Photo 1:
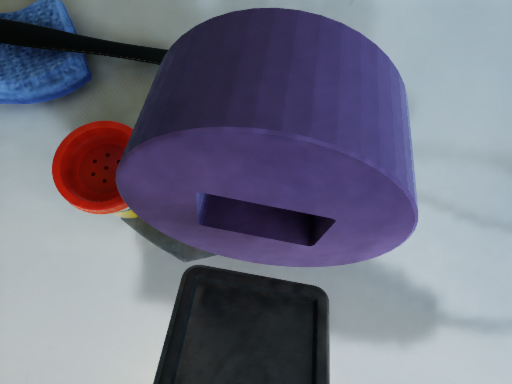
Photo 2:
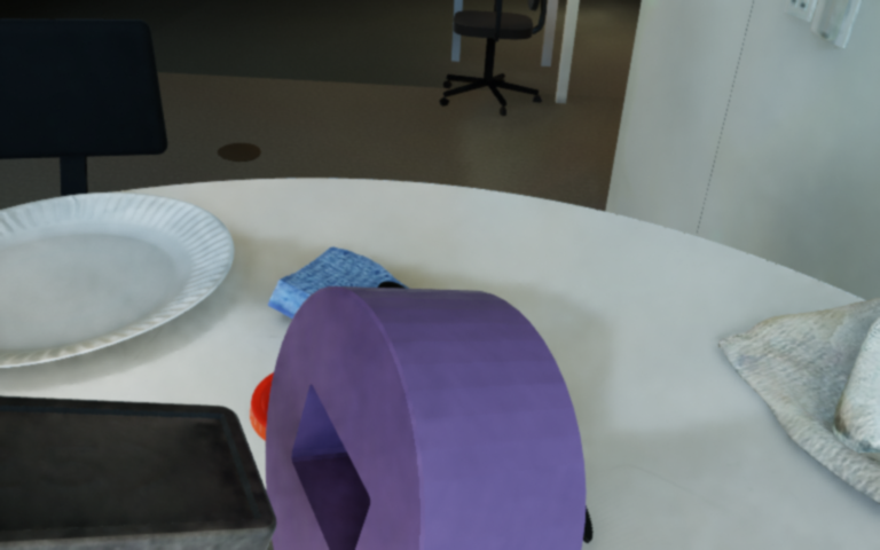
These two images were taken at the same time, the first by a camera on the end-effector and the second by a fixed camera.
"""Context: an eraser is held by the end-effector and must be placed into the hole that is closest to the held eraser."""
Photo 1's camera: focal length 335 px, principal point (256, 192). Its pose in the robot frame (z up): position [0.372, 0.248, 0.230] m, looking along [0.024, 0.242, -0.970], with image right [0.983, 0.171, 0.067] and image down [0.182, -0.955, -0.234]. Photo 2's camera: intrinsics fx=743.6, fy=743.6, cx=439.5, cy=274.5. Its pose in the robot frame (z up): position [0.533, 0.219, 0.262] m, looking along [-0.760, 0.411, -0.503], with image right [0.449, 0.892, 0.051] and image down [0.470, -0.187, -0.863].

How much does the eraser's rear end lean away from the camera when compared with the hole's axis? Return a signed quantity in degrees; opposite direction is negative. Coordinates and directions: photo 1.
-7.3

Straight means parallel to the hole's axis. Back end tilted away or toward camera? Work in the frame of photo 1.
toward

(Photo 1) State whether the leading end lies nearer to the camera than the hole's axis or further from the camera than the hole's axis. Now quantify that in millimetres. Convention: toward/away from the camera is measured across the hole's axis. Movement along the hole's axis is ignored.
Further, 5.0 mm

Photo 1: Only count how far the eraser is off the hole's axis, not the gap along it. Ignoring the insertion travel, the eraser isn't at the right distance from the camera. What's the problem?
It's too far from the camera.
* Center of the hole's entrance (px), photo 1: (260, 222)
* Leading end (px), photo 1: (252, 288)
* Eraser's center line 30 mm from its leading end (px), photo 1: (240, 378)
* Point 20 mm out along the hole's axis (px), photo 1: (253, 271)
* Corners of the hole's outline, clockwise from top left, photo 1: (196, 191), (337, 219), (312, 247), (197, 224)
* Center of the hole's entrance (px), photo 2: (326, 476)
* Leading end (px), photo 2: (241, 502)
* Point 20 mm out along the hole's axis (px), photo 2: (260, 484)
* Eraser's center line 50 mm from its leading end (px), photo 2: (41, 508)
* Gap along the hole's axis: 24.7 mm
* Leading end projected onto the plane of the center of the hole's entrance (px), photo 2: (323, 491)
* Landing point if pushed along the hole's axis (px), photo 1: (261, 227)

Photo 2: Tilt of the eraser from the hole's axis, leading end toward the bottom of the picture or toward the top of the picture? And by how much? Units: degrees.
Down, 4.9°

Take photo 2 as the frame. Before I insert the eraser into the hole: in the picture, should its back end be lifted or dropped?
Dropped
